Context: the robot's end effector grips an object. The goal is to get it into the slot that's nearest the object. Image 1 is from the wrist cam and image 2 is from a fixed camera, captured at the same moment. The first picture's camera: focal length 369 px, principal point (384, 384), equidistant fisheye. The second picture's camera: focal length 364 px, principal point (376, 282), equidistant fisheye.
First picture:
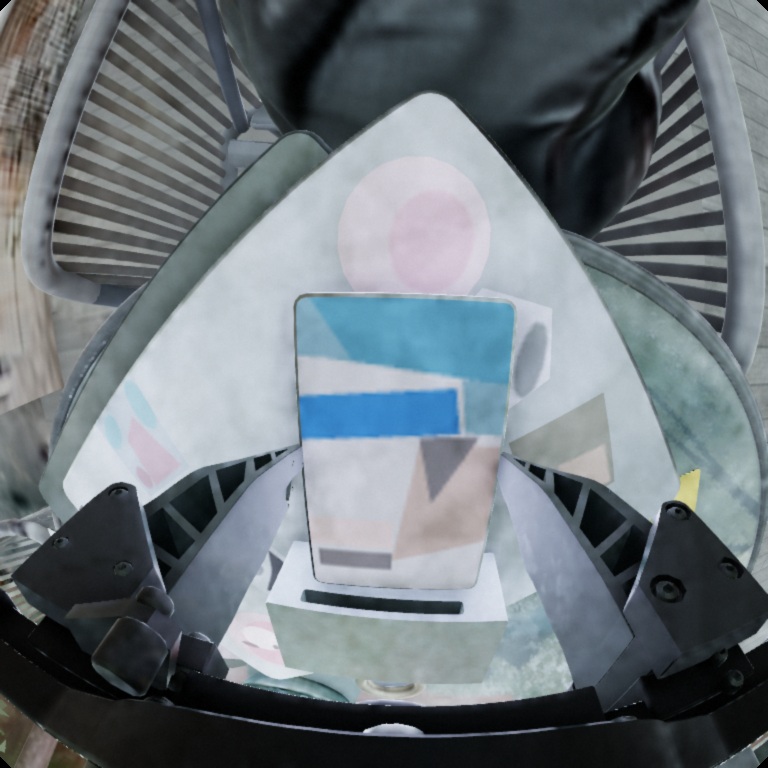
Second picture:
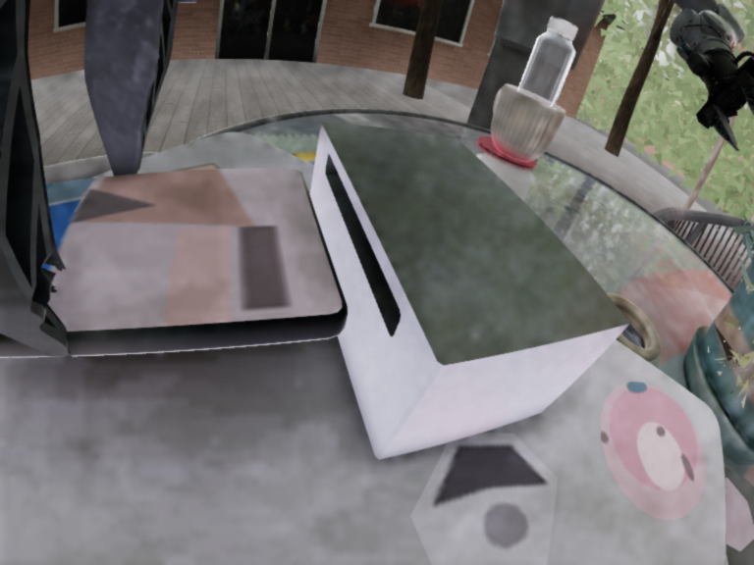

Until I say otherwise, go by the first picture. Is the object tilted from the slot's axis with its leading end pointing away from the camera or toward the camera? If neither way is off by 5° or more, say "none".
none
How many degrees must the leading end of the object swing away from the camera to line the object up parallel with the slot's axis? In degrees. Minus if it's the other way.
1
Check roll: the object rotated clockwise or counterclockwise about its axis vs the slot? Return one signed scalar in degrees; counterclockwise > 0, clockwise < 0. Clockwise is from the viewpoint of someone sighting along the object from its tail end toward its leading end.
2
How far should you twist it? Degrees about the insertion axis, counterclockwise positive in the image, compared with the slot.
-2
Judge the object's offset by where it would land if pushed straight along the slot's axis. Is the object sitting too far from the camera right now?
Yes
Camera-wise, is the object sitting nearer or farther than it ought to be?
farther
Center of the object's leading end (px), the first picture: (394, 584)
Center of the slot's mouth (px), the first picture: (381, 604)
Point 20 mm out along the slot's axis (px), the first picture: (382, 570)
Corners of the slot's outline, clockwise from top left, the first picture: (303, 588), (463, 601), (464, 614), (299, 601)
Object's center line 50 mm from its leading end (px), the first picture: (399, 477)
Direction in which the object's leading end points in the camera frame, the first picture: [-0.02, 0.96, 0.27]
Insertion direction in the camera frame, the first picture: [-0.02, 0.96, 0.28]
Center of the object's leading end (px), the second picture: (319, 231)
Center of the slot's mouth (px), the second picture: (351, 222)
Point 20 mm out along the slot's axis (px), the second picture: (267, 222)
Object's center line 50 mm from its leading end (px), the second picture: (122, 241)
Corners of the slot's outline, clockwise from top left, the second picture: (328, 152), (402, 315), (391, 340), (324, 172)
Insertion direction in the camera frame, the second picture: [0.93, -0.04, 0.37]
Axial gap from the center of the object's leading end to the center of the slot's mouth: 6.4 mm
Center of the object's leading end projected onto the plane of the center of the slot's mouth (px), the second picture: (343, 231)
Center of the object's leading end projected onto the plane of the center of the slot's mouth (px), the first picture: (394, 594)
